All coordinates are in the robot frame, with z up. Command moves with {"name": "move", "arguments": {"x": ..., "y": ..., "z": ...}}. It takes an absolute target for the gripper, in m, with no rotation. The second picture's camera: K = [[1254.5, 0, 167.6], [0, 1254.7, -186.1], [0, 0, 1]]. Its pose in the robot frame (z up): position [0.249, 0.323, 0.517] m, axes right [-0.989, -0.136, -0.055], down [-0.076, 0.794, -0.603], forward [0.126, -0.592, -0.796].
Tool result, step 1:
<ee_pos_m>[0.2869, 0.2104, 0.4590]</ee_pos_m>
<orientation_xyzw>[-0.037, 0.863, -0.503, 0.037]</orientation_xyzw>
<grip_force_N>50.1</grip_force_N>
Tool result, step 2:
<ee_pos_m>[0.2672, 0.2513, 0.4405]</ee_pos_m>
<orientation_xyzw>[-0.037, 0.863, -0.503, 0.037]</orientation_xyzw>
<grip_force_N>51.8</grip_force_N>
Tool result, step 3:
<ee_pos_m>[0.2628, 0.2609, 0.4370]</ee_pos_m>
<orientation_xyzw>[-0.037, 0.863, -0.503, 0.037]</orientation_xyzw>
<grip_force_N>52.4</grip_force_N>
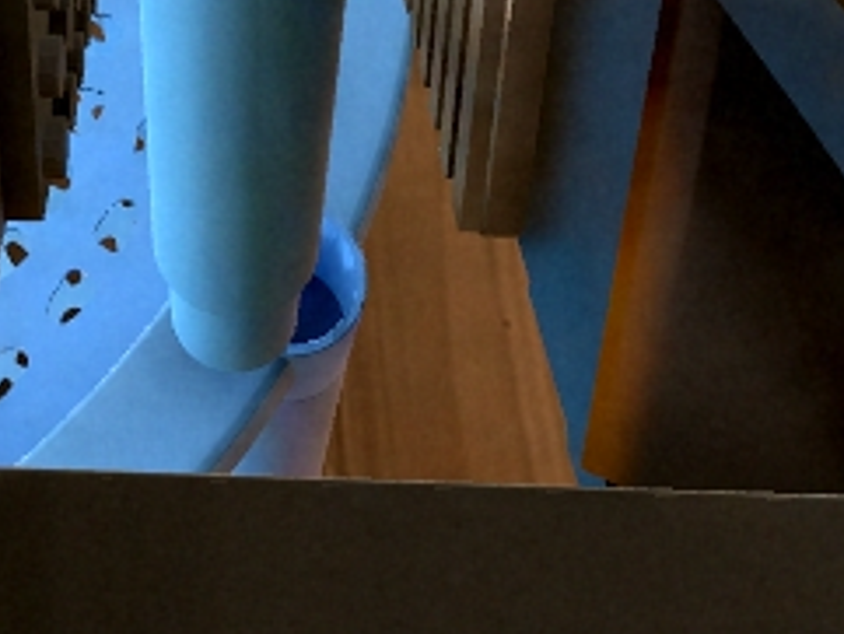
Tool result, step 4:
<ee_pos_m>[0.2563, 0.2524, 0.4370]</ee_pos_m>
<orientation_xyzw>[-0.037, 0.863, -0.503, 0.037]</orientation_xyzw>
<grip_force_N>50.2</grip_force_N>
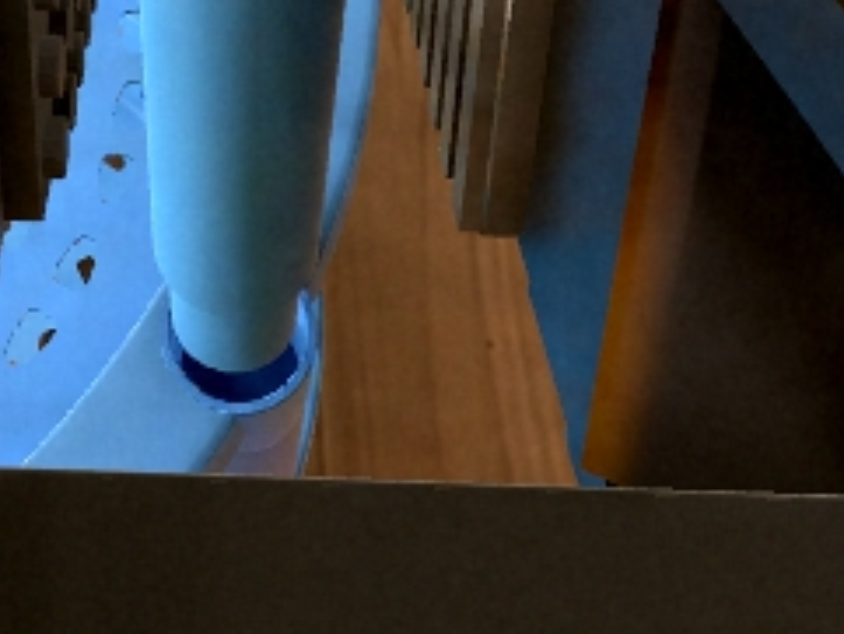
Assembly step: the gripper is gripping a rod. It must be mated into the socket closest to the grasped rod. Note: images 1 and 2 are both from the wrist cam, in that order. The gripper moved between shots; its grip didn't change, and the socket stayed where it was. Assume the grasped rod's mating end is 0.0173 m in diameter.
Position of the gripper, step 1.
[0.2869, 0.2104, 0.4590]
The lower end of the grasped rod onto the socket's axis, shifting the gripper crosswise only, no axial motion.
{"name": "move", "arguments": {"x": 0.2559, "y": 0.2522, "z": 0.4370}}
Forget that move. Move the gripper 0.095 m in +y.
{"name": "move", "arguments": {"x": 0.2563, "y": 0.3474, "z": 0.4370}}
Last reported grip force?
50.2 N
